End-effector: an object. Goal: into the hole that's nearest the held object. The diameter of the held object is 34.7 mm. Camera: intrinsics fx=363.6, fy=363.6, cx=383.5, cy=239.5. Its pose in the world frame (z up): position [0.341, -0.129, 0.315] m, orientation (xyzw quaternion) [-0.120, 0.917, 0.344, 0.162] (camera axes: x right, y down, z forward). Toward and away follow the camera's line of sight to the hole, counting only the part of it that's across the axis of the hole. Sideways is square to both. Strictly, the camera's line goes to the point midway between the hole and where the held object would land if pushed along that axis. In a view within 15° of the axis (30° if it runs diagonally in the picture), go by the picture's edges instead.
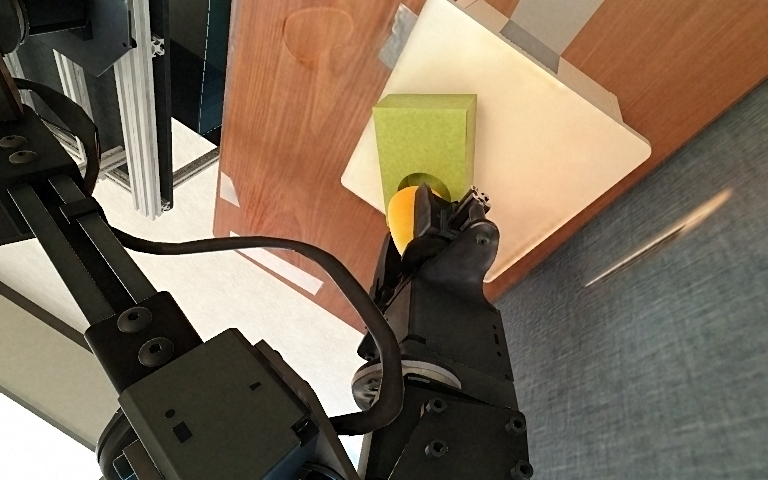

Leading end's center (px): [416, 210]
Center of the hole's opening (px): [423, 197]
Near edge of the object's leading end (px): [429, 187]
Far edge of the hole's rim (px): [412, 216]
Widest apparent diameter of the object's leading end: 58 px
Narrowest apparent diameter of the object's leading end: 48 px
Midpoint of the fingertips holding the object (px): [419, 220]
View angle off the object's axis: 34°
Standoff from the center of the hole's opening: 15.2 mm
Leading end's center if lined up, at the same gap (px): [415, 210]
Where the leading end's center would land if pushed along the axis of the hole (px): [424, 197]
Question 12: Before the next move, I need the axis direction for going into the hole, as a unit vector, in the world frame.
[0.00, 0.00, -1.00]
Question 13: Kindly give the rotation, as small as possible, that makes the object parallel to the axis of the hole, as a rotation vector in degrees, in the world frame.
[-3, 18, 0]
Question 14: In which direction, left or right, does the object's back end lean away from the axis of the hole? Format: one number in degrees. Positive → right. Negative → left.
16
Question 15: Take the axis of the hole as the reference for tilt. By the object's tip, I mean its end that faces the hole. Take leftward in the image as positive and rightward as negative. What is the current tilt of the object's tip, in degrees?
16°
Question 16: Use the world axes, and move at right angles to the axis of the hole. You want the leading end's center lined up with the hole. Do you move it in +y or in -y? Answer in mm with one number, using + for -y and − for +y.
-0.4
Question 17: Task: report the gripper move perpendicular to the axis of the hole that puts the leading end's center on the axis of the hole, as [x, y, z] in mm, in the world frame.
[0.5, 0.4, 0.0]
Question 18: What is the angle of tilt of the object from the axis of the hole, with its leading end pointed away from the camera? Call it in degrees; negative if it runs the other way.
8
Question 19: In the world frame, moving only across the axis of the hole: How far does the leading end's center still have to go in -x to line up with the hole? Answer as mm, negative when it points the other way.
-0.5
